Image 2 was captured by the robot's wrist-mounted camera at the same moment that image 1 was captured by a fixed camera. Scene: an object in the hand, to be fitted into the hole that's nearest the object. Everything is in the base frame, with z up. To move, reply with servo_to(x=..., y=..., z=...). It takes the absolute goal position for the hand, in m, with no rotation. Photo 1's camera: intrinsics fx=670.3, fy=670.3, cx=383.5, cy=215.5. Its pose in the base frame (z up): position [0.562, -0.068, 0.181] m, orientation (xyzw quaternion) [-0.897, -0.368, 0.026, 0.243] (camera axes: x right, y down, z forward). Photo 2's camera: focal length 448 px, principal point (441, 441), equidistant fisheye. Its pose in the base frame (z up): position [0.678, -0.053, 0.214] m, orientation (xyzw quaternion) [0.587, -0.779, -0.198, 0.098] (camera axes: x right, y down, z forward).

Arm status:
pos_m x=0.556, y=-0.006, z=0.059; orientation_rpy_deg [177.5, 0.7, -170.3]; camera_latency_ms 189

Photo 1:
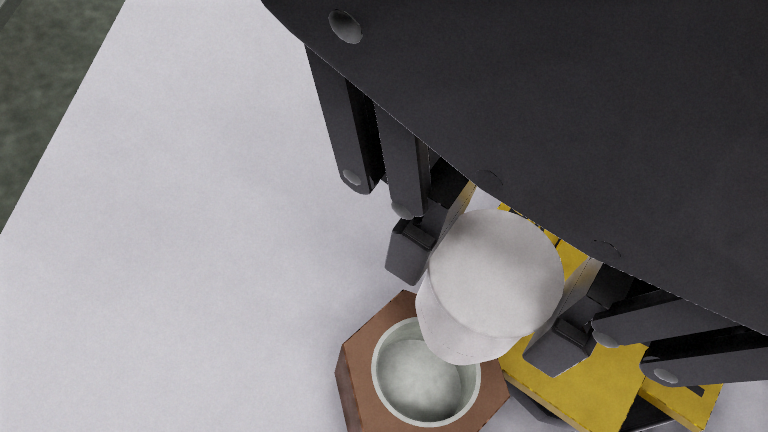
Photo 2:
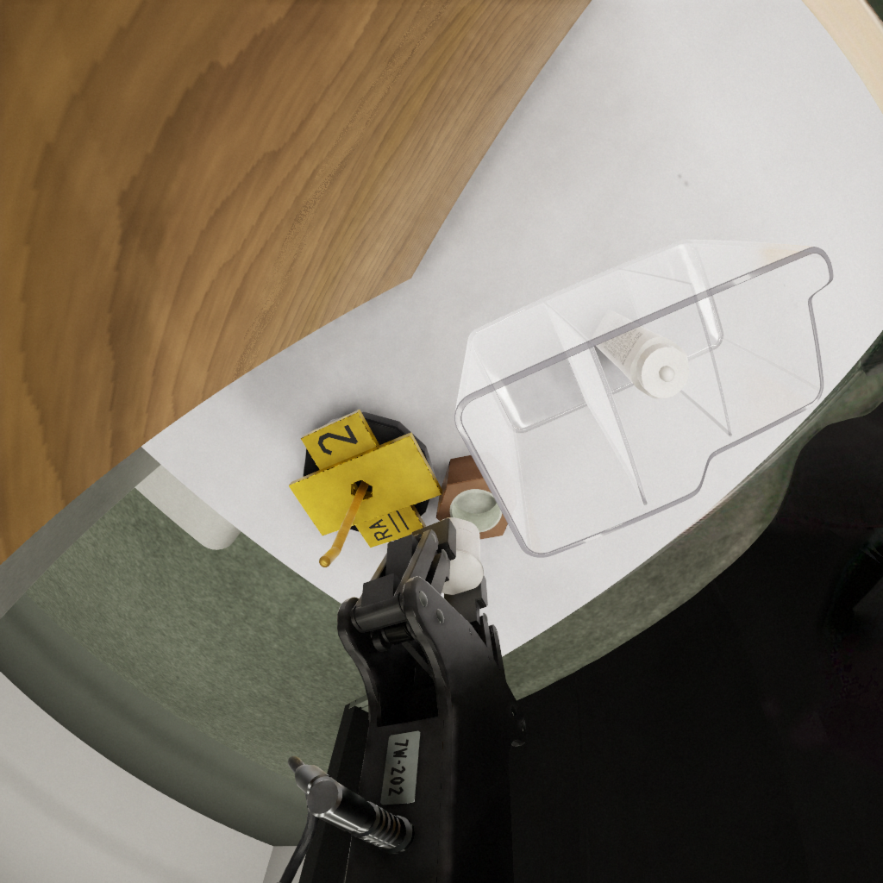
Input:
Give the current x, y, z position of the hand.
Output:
x=0.556, y=-0.006, z=0.059

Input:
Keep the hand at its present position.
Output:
servo_to(x=0.556, y=-0.006, z=0.059)

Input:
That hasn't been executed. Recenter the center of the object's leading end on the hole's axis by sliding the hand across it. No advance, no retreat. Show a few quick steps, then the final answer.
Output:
Now at x=0.556, y=-0.006, z=0.059
Move by x=0.001, y=-0.010, z=0.000
x: 0.556 + 0.001 = 0.557
y: -0.006 - 0.010 = -0.016
z: 0.059 + 0.000 = 0.059
Answer: servo_to(x=0.557, y=-0.016, z=0.059)
